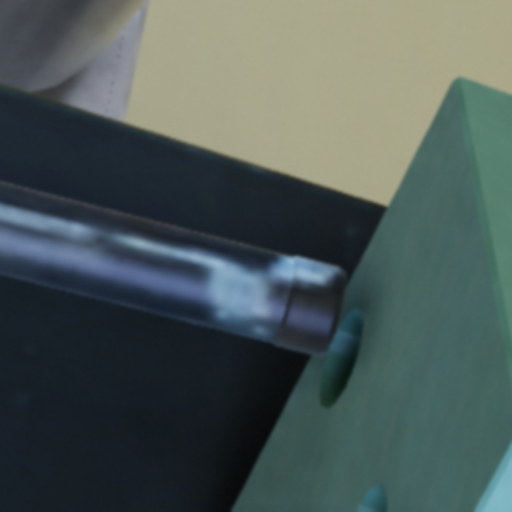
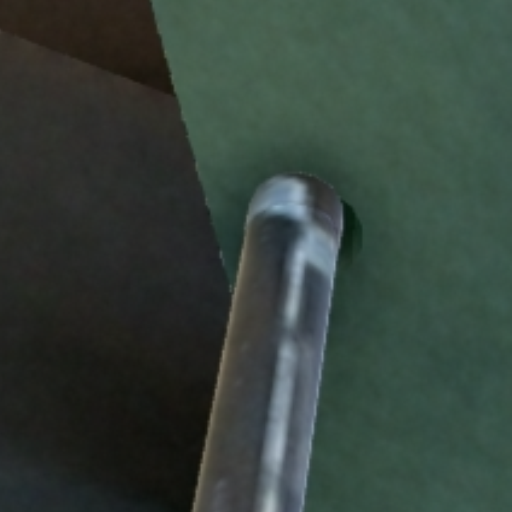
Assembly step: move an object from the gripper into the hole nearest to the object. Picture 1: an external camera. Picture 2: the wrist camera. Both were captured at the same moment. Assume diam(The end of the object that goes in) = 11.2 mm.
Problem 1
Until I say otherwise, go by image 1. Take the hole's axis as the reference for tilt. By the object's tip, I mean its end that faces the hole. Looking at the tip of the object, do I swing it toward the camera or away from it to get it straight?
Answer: Away
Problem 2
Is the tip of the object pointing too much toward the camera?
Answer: Yes
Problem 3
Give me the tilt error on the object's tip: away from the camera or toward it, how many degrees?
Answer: Toward the camera, 7°
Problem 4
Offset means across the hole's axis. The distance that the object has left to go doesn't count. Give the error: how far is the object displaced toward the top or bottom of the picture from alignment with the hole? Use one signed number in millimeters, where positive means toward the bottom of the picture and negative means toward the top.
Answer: -5 mm
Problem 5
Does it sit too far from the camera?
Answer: No.
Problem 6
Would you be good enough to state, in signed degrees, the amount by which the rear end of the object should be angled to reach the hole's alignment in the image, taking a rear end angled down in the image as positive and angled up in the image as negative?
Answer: -4°
